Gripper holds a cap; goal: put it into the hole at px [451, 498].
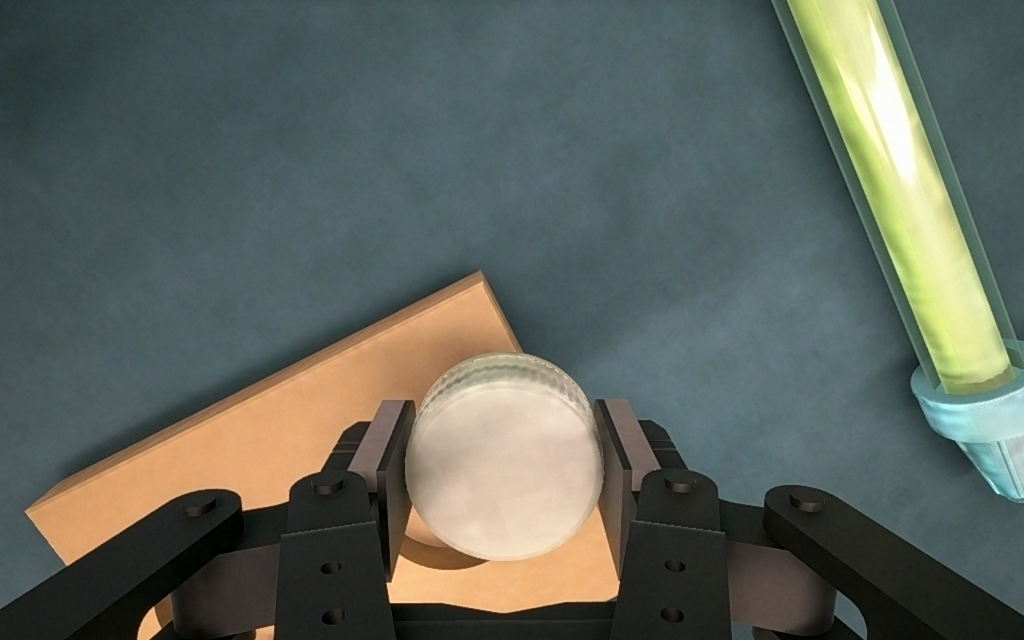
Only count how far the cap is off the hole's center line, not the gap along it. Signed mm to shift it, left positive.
14.0 mm
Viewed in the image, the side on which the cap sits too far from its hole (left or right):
Right
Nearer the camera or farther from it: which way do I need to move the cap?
Farther from it.
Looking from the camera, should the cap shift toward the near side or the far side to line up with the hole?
Far side
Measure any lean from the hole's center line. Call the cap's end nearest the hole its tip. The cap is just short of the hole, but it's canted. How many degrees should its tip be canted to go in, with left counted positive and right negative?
+4.6°
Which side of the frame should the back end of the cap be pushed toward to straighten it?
Right
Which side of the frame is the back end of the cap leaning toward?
Left
